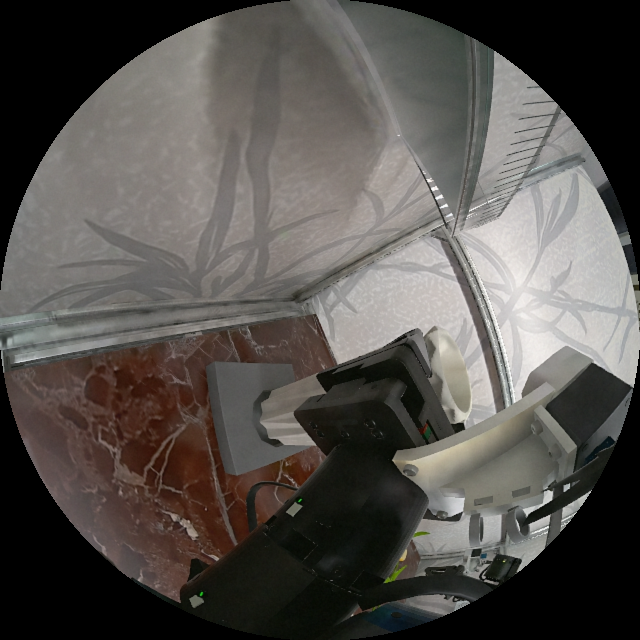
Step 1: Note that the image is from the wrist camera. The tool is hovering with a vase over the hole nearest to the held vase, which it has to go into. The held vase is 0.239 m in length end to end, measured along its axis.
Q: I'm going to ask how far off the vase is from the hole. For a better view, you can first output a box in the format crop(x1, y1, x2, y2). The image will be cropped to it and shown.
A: crop(230, 300, 550, 620)
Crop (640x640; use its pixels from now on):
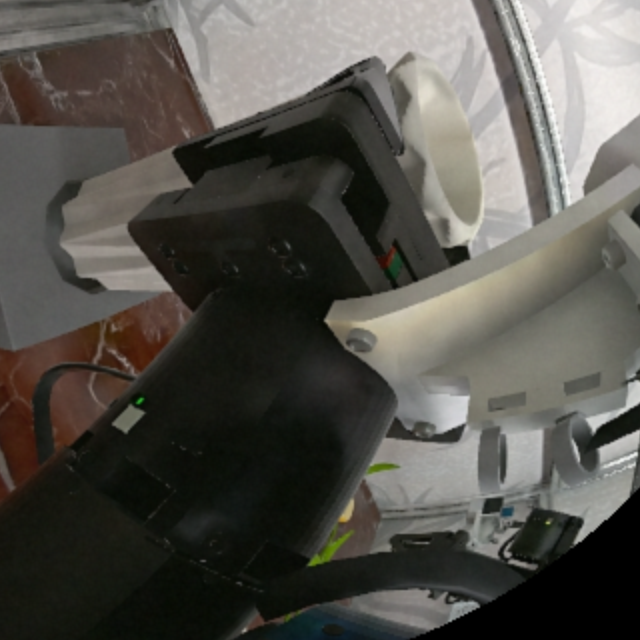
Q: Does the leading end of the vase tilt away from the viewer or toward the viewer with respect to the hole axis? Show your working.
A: Leading end at [109, 232]
50 mm back along its center line: [148, 226]
If it were straight, that would be at [163, 223]
The difference has a component of 13.1 px toward the viewer
At about 1.01 px/mm, that's 13.1 / 1.01 = 13.0 mm
Its tail end leans asin(13.0 / 50) = 15° that way, so its leading end points away from the viewer
So: away
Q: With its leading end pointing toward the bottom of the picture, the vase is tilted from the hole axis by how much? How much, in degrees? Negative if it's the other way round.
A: 0
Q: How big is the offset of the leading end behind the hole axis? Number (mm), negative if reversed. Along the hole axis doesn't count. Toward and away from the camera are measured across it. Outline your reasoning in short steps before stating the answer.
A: Leading end at [109, 232], hole at [92, 235]
Gap along the axis ≈ 14.4 mm
Pushed straight in, it lands at [96, 234]
Its miss has a component of 3.7 px away from the viewer
Scale that way ≈ 1.0 px/mm
Offset = 3.7 / 1.0 = 3.7 mm
So: +3.7
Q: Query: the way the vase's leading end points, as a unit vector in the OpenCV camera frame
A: [-0.61, 0.42, 0.67]
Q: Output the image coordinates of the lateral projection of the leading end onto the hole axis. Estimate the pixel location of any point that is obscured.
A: [106, 233]
